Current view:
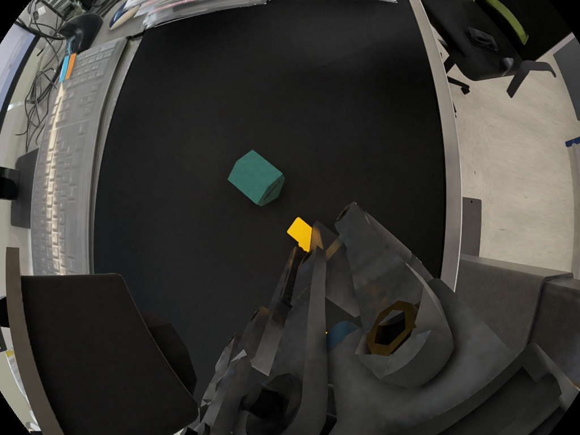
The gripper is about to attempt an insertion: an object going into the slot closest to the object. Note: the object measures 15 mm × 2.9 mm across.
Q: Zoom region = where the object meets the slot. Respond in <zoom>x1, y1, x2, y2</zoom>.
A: <zoom>230, 160, 330, 260</zoom>
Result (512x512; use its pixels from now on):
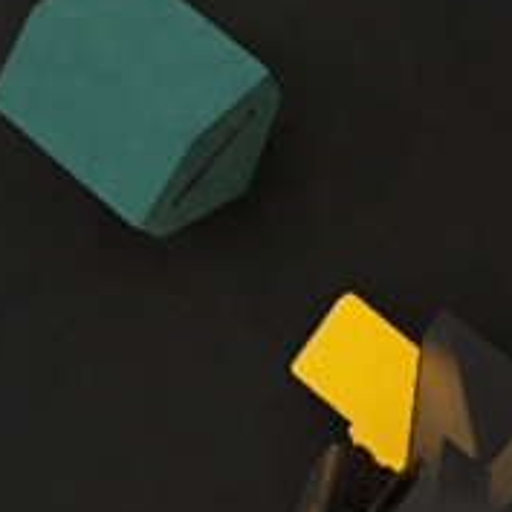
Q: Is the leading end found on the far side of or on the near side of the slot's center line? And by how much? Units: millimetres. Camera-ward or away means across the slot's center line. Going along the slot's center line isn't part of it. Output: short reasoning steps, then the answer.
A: Leading end at [317, 332], slot at [212, 158]
Gap along the axis ≈ 26.3 mm
Pushed straight in, it lands at [174, 211]
Its miss has a component of 4.7 px to the far side
Scale that way ≈ 1.57 px/mm
Offset = 4.7 / 1.57 = 3.0 mm
=> Far side, 3.0 mm
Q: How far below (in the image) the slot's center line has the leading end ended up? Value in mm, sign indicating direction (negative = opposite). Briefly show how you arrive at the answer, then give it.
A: Leading end at [317, 332], slot at [212, 158]
Gap along the axis ≈ 26.3 mm
Pushed straight in, it lands at [174, 211]
Its miss has a component of 64.5 px toward the bottom of the picture
Scale that way ≈ 7.17 px/mm
Offset = 64.5 / 7.17 = 9.0 mm
=> 9.0
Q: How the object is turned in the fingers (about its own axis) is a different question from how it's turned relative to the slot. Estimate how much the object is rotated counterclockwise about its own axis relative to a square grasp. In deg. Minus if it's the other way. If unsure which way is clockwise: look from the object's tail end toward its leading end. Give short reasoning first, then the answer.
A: Across its leading end, its midline runs from [291, 367] to [344, 294]
Square in the fingers, that would run from [284, 372] to [350, 290]
So it's rolled about 20° counterclockwise
=> 20
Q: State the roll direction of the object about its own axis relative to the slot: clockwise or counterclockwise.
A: Counterclockwise
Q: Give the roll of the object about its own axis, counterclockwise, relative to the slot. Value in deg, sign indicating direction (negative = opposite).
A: 32
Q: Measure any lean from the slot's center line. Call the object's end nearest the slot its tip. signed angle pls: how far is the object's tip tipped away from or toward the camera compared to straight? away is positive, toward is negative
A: +3°
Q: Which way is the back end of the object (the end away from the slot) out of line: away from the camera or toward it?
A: Toward it
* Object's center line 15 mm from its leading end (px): [400, 402]
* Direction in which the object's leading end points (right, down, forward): [-0.76, -0.64, 0.14]
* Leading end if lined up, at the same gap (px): [358, 280]
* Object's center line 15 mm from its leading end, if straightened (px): [400, 402]
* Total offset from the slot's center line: 9.5 mm
